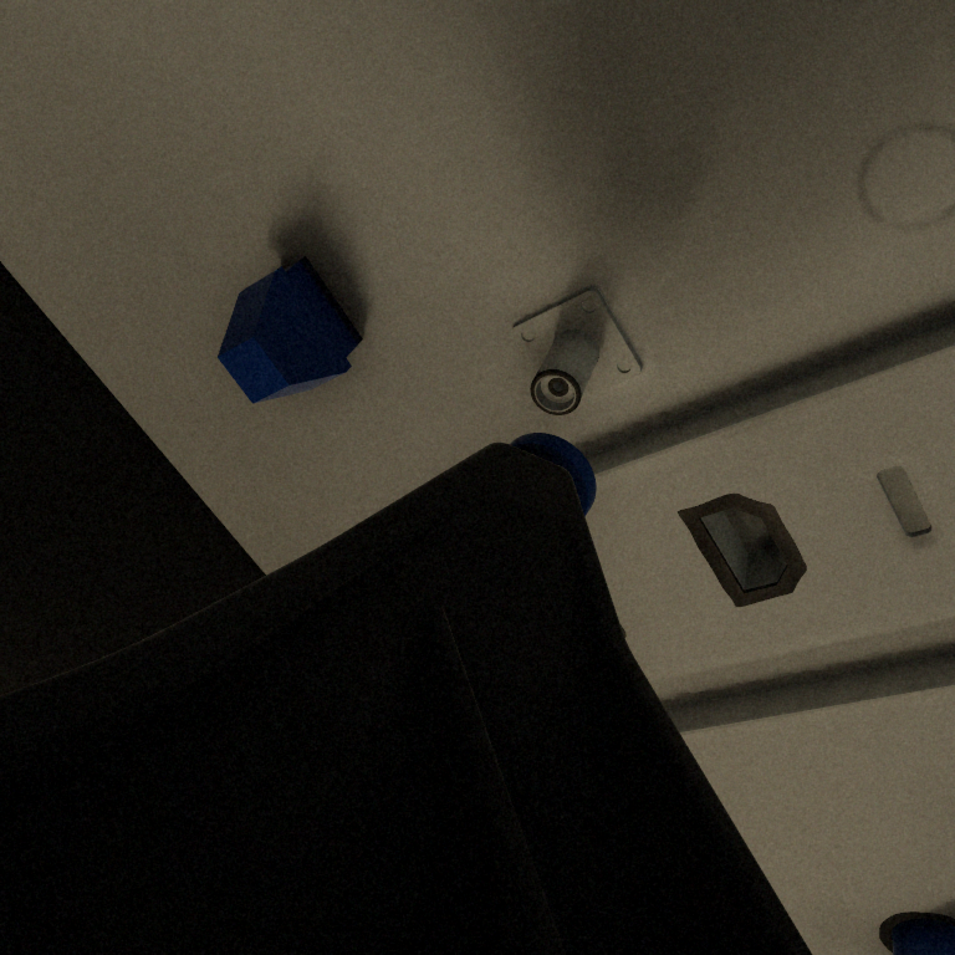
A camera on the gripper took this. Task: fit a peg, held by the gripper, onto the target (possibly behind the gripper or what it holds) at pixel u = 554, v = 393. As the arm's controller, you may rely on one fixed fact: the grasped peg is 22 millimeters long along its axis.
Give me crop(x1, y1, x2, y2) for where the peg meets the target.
crop(440, 330, 670, 560)
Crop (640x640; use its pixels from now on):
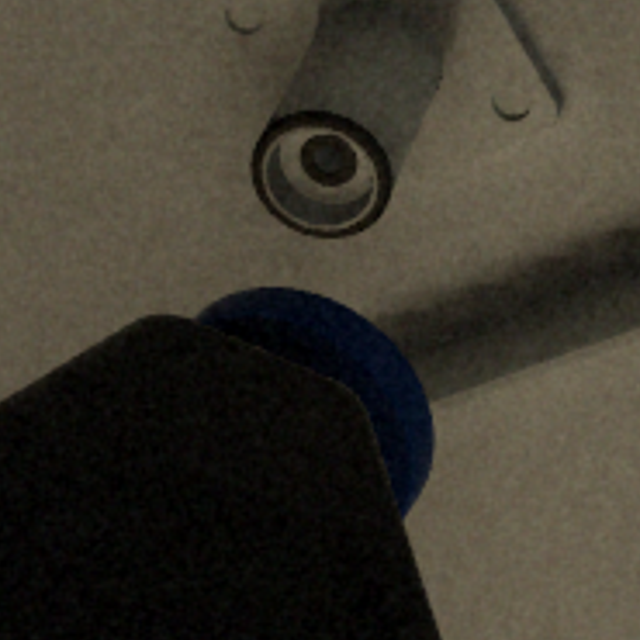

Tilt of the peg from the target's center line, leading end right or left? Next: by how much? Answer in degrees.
Right, 10 deg

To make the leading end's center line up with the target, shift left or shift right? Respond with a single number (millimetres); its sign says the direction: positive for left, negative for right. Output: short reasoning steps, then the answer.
Leading end at (300, 414), target at (319, 179)
Gap along the axis ≈ 21.9 mm
Pushed straight on, it lands at (392, 199)
Its miss has a component of 75.0 px right
Scale that way ≈ 17.39 px/mm
Offset = 75.0 / 17.39 = 4.3 mm
=> +4.3

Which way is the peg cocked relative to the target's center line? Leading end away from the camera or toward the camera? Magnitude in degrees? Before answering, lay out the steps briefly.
If it were straight, the peg would be seen about 38° from end-on
It's seen about 36° from end-on
Its tail end leans 38 - 36 = 2° toward the camera, so its leading end points away from the camera
=> Away, 2 deg
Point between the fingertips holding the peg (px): (138, 450)
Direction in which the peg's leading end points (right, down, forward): [0.43, -0.45, 0.78]
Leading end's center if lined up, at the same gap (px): (218, 390)
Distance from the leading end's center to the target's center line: 4.4 mm
